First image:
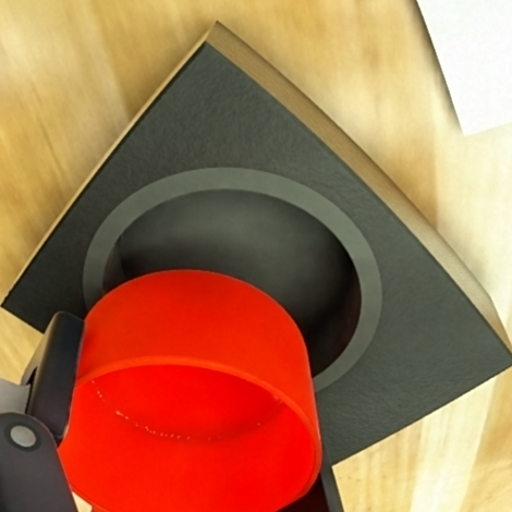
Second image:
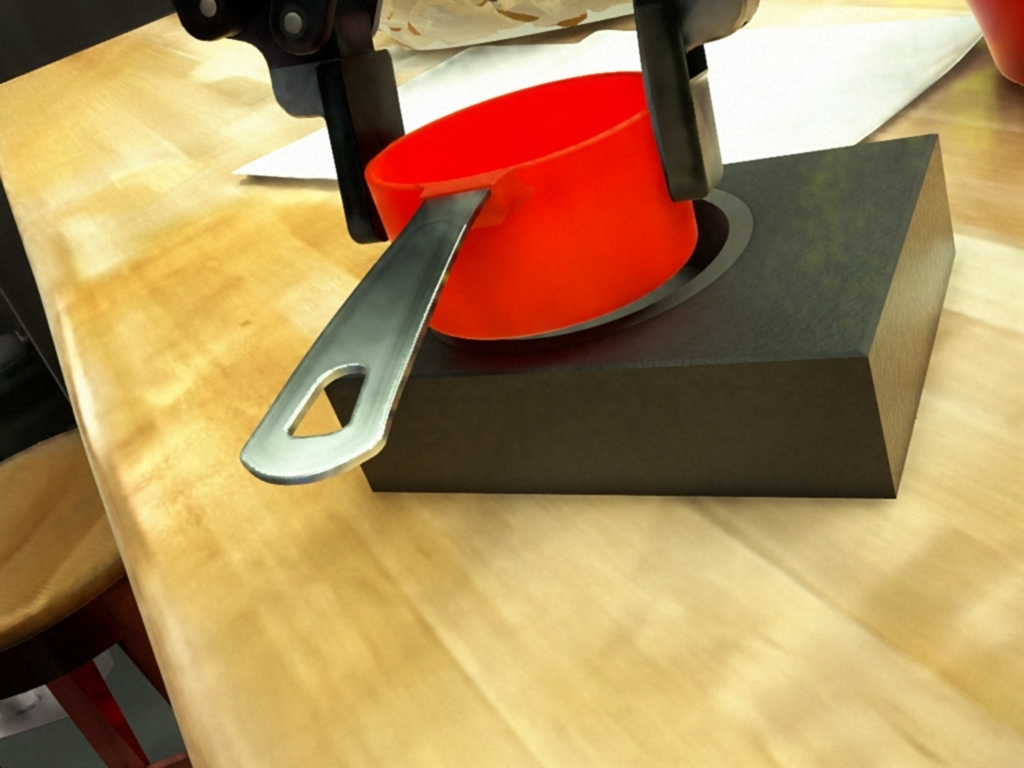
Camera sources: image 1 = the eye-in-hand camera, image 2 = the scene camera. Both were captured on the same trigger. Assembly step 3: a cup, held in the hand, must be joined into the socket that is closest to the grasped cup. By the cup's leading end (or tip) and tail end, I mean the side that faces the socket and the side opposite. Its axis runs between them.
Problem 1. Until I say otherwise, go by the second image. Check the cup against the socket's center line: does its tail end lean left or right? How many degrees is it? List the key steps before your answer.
Leading end at (557, 275)
30 mm back along its center line: (517, 138)
If it were straight, that would be at (512, 142)
The difference has a component of 6.4 px right
At about 5.08 px/mm, that's 6.4 / 5.08 = 1.3 mm
Its tail end leans asin(1.3 / 30) = 2° that way, so its leading end points left
Answer: right, 2°
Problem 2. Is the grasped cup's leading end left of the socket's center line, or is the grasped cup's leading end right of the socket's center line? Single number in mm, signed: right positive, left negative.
-6.5
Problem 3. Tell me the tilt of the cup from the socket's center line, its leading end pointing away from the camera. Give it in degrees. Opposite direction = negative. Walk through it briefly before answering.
If it were straight, the cup would be seen about 66° from end-on
It's seen about 69° from end-on
Its tail end leans 69 - 66 = 3° away from the camera, so its leading end points toward the camera
Answer: -3
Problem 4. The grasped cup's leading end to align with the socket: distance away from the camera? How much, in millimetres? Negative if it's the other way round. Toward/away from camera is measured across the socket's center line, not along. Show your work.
The second image: leading end at (557, 275), socket at (584, 261)
The first image: leading end at (191, 363), socket at (230, 307)
Let g be the gap along the axis, d the offset away from the second image's camera, and s the offset to the right in the second image
s ≈ -6.5 mm
In the second image it looks -1.0 mm out along the axis: 0.92 g + 0.4 d + 0.01 s = -1.0
In the first image it looks 15.6 mm out along the axis: 0.62 g - 0.78 d + 0.09 s = 15.6
Solving: g = 5.9 mm, d = -16.0 mm
Answer: 16.0
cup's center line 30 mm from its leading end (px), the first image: (180, 454)
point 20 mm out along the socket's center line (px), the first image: (223, 363)
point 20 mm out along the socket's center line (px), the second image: (557, 179)
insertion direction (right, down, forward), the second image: [0.31, 0.83, 0.47]
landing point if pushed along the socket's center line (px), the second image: (565, 299)
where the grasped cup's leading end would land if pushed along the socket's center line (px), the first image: (194, 348)
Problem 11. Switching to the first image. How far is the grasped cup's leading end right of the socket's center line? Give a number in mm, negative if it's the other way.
-7.6
